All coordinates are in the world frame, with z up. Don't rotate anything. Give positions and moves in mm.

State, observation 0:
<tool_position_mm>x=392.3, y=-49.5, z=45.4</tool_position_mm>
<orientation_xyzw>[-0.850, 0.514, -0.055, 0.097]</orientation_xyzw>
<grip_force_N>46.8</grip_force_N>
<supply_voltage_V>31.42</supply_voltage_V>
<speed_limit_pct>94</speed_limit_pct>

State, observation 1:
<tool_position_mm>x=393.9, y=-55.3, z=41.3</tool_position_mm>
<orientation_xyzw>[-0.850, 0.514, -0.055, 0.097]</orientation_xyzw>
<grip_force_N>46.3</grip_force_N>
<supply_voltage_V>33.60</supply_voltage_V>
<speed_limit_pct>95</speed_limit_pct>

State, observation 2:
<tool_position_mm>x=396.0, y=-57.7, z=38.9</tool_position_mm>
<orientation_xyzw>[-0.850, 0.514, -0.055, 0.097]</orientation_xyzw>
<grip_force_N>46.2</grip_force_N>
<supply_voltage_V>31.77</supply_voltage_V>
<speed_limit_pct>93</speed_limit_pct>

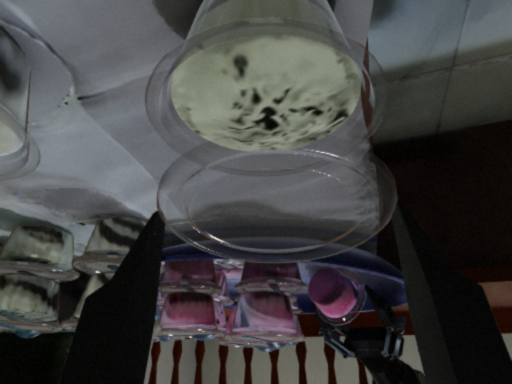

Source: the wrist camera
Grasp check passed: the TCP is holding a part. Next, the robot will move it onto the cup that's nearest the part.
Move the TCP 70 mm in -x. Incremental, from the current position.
x=-70.0, y=0.0, z=0.0
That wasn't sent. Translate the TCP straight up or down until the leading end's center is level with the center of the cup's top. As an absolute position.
x=396.0, y=-57.7, z=13.4
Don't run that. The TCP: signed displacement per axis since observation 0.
x=3.7, y=-8.2, z=-6.5
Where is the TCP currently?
x=396.0, y=-57.7, z=38.9
